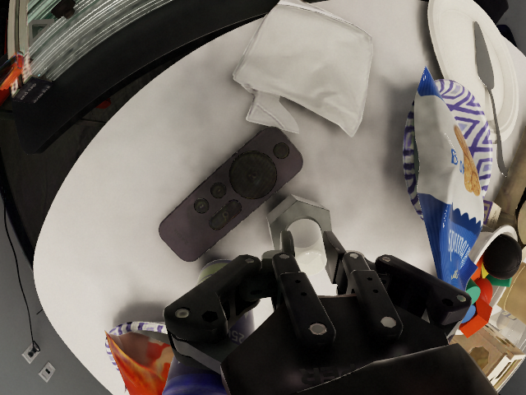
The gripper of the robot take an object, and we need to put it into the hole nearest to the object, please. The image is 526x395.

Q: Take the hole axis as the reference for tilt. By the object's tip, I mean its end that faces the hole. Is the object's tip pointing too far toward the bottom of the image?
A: No
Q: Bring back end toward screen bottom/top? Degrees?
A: Toward screen top, 14°
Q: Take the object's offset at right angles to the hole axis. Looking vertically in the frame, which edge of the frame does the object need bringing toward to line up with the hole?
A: The bottom edge
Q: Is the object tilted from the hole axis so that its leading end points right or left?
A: right
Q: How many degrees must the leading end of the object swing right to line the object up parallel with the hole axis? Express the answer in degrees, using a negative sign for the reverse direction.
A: -5
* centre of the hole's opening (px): (303, 234)
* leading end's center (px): (303, 233)
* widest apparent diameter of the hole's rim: 39 px
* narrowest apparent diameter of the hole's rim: 35 px
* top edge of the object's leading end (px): (304, 218)
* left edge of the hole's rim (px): (283, 235)
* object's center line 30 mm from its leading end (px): (309, 259)
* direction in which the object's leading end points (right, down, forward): [0.02, -0.42, 0.91]
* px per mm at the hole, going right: 1.2
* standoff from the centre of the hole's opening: 6 mm
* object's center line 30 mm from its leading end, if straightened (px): (314, 249)
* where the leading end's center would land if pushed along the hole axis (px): (301, 231)
